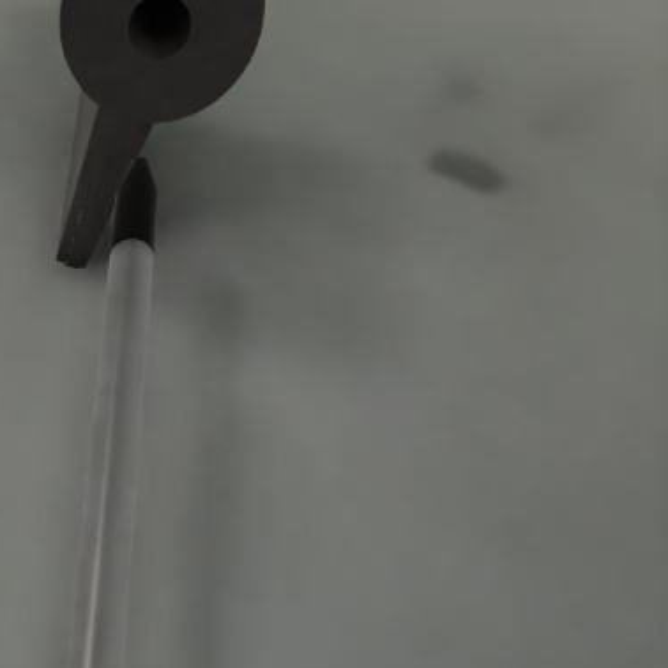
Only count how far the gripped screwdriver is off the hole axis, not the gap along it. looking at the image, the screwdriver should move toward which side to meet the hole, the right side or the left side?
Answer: the right side
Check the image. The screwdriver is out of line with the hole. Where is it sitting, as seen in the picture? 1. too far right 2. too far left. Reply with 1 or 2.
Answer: 2
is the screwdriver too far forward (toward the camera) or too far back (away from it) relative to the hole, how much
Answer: too far back, 7.1 mm
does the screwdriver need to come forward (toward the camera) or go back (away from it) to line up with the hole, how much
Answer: forward, 7.1 mm
